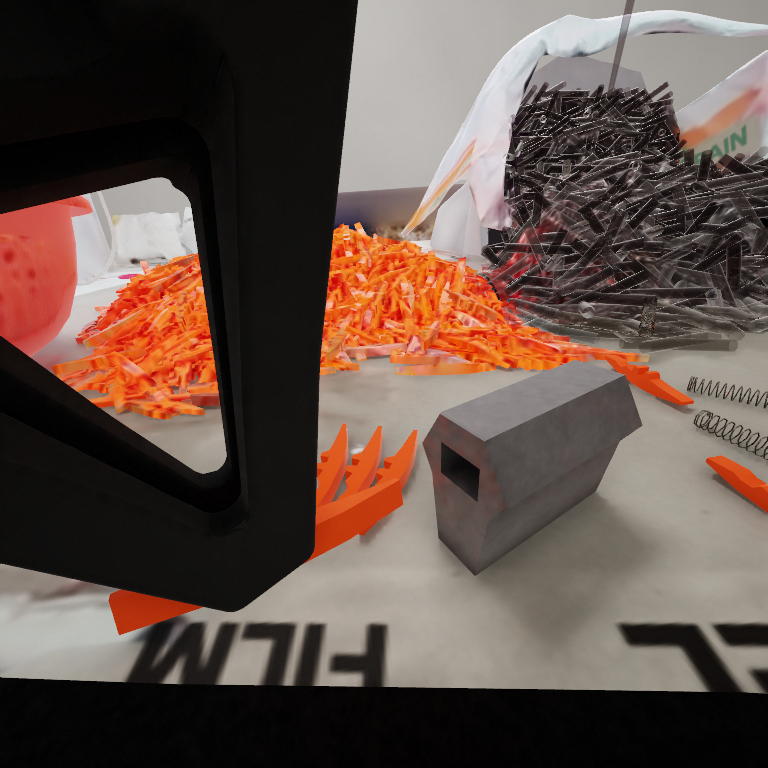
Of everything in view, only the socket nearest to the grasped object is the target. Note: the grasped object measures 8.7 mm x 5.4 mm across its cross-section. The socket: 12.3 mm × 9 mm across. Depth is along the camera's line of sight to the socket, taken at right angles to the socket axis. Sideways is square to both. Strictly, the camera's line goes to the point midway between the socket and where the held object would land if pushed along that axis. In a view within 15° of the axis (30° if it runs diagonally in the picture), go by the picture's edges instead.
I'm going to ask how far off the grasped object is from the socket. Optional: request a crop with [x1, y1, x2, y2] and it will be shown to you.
[260, 290, 550, 580]
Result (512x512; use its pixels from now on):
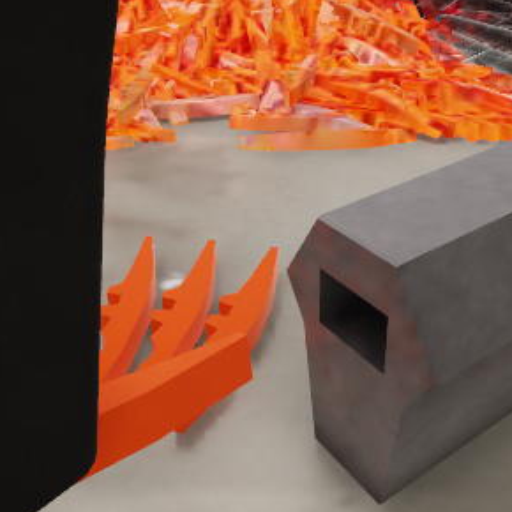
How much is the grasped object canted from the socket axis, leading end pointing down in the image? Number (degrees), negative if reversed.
3
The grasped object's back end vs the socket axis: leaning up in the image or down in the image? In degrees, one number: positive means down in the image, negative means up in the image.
-3
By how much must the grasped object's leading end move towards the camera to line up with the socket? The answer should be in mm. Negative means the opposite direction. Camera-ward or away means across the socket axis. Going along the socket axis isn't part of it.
-1.3
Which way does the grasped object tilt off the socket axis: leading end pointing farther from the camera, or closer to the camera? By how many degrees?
3 degrees farther
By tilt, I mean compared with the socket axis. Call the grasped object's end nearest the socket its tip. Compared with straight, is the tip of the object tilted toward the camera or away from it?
The tip is tilted 3° away from the camera.
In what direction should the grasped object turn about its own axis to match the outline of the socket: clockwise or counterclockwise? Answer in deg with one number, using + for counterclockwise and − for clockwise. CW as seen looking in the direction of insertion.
-17
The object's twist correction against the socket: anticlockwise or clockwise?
The twist correction is clockwise.
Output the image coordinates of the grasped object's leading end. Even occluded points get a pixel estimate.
[247, 355]
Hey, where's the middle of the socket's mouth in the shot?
[350, 319]
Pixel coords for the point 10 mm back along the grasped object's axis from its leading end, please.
[170, 387]
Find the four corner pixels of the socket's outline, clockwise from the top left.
[320, 268], [388, 316], [384, 374], [319, 322]
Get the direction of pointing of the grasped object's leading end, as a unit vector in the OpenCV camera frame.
[0.85, -0.21, 0.48]
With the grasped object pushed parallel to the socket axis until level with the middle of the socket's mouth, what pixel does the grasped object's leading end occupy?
[349, 305]
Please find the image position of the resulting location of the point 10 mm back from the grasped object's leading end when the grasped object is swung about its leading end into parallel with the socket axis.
[170, 392]
